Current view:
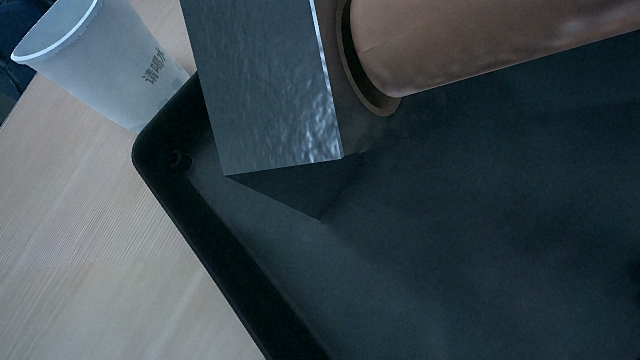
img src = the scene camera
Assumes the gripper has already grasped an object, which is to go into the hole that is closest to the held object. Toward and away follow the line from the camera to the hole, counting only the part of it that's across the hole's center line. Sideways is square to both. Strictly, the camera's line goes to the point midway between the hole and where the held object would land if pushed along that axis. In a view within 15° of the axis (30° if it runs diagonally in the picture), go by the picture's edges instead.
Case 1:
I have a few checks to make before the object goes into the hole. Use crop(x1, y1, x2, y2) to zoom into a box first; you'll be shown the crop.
crop(230, 0, 490, 260)
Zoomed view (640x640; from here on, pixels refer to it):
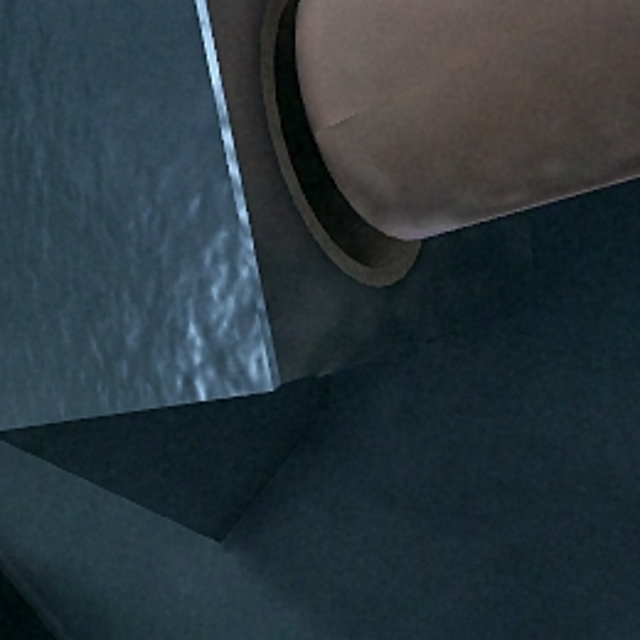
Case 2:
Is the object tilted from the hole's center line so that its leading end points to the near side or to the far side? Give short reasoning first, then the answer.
If it were straight, the object would be seen about 66° from end-on
It's seen about 62° from end-on
Its back end leans 66 - 62 = 4° to the near side, so its leading end points to the far side
Final answer: Far side
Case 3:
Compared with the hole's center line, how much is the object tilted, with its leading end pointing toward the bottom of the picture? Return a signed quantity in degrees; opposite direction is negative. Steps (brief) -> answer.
Leading end at (378, 102)
20 mm back along its center line: (588, 6)
If it were straight, that would be at (593, 11)
The difference has a component of 6.1 px toward the top of the picture
At about 13.19 px/mm, that's 6.1 / 13.19 = 0.5 mm
Its back end leans asin(0.5 / 20) = 1° that way, so its leading end points toward the bottom of the picture
Final answer: 1
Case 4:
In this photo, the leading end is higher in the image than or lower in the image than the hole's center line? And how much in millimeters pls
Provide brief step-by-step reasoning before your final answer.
Leading end at (378, 102), hole at (357, 130)
Gap along the axis ≈ 3.5 mm
Pushed straight in, it lands at (348, 115)
Its miss has a component of 18.0 px toward the top of the picture
Scale that way ≈ 10.09 px/mm
Offset = 18.0 / 10.09 = 1.8 mm
Final answer: Higher, 1.8 mm
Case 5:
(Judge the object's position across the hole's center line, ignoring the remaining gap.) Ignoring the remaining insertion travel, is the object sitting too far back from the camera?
No.
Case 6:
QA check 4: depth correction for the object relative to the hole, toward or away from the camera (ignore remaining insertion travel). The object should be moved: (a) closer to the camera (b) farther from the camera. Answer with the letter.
b
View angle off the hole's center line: 64°
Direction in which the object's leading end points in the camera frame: [-0.70, 0.06, 0.71]
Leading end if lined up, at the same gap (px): (387, 118)
